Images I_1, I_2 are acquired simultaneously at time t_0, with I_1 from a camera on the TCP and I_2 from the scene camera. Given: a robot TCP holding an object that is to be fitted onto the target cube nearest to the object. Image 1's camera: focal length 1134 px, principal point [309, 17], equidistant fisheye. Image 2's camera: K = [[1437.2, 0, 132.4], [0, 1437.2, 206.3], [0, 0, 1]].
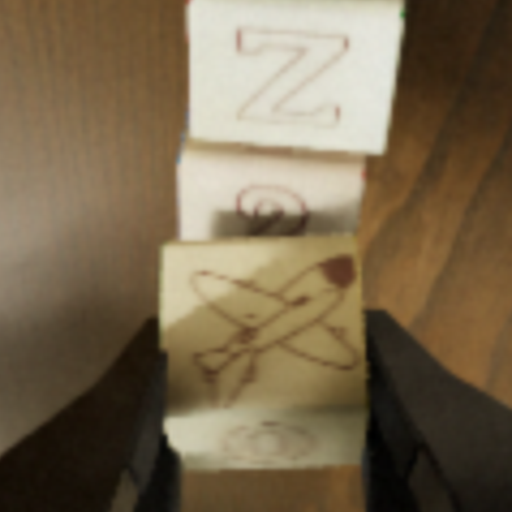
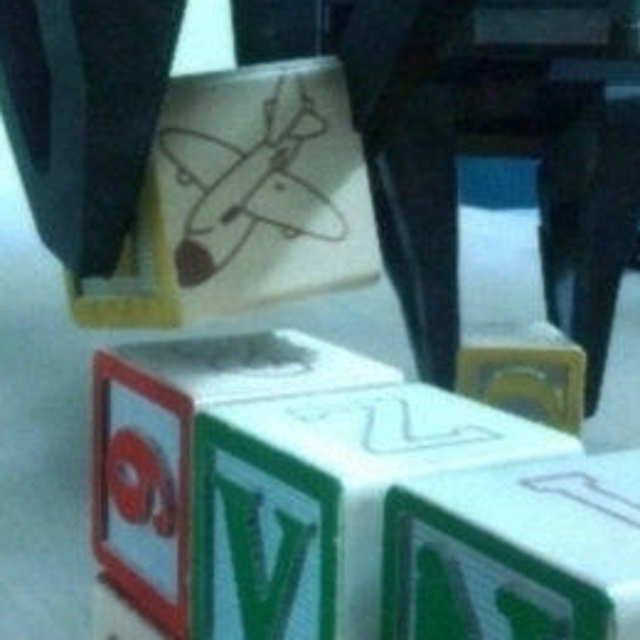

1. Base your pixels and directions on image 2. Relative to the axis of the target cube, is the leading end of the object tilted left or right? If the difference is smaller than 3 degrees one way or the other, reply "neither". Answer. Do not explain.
right

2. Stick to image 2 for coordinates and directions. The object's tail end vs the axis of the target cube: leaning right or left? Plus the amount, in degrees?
left, 10 degrees

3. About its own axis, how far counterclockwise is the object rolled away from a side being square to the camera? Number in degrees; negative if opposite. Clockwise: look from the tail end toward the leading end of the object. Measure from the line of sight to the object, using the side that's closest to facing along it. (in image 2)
+31

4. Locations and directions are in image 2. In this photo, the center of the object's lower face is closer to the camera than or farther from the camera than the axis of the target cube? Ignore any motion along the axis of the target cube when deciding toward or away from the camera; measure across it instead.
farther

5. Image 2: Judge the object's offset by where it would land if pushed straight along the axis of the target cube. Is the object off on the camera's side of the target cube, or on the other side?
the other side

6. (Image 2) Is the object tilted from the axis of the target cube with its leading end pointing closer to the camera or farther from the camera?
closer

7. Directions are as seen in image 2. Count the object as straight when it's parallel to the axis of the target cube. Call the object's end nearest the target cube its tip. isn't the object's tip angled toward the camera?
yes

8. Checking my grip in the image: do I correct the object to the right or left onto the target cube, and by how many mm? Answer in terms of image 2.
Right, 2.8 mm
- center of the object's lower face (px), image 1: [263, 275]
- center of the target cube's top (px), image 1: [268, 228]
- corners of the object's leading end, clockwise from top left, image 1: [162, 235], [356, 228], [351, 308], [181, 314]
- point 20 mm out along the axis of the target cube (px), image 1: [257, 327]
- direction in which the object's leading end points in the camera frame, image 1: [-0.04, -0.77, 0.64]
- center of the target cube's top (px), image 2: [244, 356]
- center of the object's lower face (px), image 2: [223, 308]
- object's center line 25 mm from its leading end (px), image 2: [192, 119]
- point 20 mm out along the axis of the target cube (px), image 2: [247, 200]
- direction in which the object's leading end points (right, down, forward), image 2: [0.16, 0.99, 0.01]
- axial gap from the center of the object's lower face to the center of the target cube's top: 5.2 mm
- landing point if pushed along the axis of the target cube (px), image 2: [223, 347]
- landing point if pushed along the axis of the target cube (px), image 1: [265, 251]

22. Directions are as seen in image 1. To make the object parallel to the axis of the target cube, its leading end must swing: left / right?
right
